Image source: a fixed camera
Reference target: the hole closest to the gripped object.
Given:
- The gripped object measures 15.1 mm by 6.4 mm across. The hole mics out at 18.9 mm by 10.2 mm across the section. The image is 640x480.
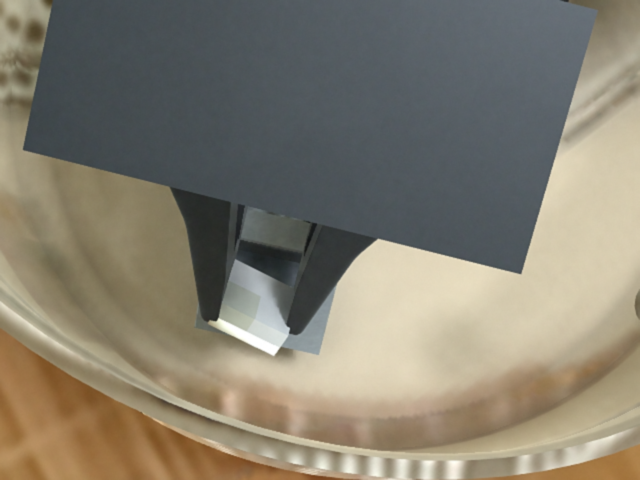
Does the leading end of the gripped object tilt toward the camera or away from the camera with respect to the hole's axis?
away
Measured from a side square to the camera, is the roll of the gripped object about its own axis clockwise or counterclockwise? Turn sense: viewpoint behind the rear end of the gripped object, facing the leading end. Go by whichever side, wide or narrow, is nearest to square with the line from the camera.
clockwise
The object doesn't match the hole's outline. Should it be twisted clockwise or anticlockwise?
anticlockwise
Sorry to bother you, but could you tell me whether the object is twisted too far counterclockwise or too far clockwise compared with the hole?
Clockwise
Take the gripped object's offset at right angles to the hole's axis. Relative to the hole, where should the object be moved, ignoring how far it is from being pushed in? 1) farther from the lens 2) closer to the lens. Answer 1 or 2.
1
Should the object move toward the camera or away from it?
away
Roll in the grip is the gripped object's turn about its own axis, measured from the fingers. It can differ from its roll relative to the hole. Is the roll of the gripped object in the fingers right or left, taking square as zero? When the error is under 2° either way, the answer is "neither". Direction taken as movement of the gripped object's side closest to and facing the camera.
right
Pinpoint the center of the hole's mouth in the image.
(269, 264)
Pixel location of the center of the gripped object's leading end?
(259, 284)
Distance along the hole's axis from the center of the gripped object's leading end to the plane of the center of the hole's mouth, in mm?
17.5 mm
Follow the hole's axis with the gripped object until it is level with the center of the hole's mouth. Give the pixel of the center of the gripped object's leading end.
(272, 235)
